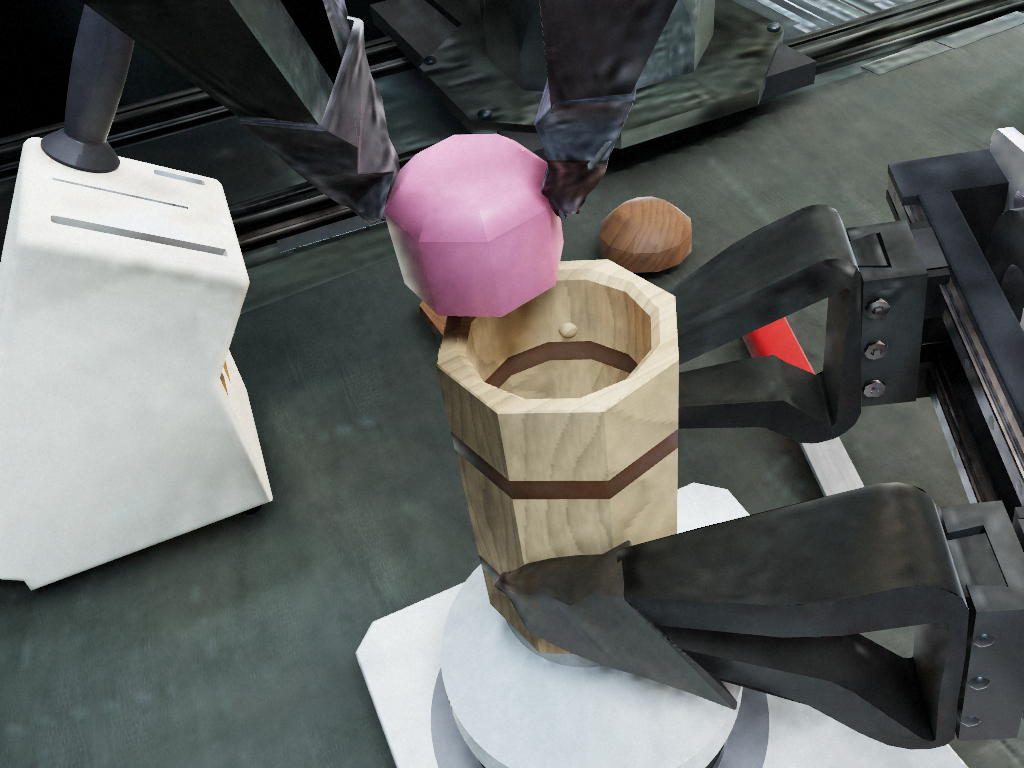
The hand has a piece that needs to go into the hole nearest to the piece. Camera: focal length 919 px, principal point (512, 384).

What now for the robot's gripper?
Swing the piece's back end 6° away from the viewer, pivoting on its leading end. Move the piece 11.2 mm to the right and 8.6 mm toward the viewer. Then push it straight in.
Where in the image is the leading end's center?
(488, 281)
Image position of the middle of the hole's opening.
(557, 330)
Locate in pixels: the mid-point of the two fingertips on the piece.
(478, 211)
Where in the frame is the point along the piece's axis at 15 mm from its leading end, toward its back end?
(474, 215)
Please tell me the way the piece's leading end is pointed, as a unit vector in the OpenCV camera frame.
[0.13, 0.66, 0.74]
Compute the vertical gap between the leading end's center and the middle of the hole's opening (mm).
6.3
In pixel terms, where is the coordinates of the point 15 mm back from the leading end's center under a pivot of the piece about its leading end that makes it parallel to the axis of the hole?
(477, 210)
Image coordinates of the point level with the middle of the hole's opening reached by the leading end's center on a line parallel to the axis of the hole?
(492, 309)
